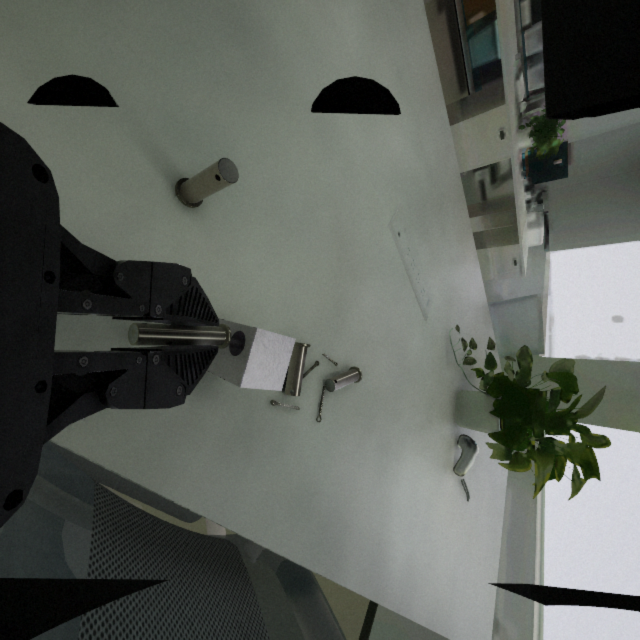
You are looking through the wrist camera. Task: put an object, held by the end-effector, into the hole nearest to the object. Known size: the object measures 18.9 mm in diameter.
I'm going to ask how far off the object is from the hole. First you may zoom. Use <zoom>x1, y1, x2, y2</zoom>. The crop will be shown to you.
<zoom>120, 240, 290, 410</zoom>
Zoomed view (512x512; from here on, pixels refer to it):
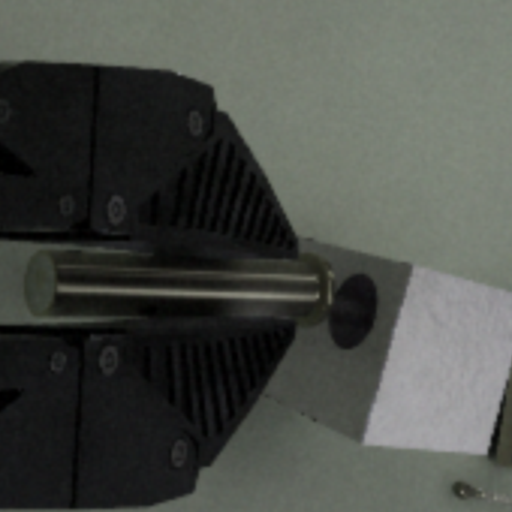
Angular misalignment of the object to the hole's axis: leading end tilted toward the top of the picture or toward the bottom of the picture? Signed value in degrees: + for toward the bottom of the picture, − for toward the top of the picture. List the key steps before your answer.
Leading end at (312, 289)
50 mm back along its center line: (109, 285)
If it were straight, that would be at (106, 242)
The difference has a component of 40.5 px toward the bottom of the picture
At about 4.89 px/mm, that's 40.5 / 4.89 = 8.3 mm
Its tail end leans asin(8.3 / 50) = 10° that way, so its leading end points toward the top of the picture
Answer: -10
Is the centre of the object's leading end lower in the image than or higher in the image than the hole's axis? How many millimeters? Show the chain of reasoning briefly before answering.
Leading end at (312, 289), hole at (352, 311)
Gap along the axis ≈ 10.4 mm
Pushed straight in, it lands at (346, 297)
Its miss has a component of 11.7 px toward the top of the picture
Scale that way ≈ 3.91 px/mm
Offset = 11.7 / 3.91 = 3.0 mm
Answer: higher, 3.0 mm
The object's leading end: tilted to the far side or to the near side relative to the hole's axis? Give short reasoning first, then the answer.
If it were straight, the object would be seen about 57° from end-on
It's seen about 52° from end-on
Its tail end leans 57 - 52 = 5° to the near side, so its leading end points to the far side
Answer: far side
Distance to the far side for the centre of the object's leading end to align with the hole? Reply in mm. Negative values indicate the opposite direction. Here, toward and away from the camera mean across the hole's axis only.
-4.1
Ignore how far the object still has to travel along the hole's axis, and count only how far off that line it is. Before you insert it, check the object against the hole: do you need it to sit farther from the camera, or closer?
Closer
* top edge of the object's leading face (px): (316, 252)
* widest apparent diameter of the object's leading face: 75 px
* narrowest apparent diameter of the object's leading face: 48 px
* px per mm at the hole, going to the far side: 2.3
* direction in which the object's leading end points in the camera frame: [0.56, 0.06, 0.82]
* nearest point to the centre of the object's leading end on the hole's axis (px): (318, 303)
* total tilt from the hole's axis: 11°
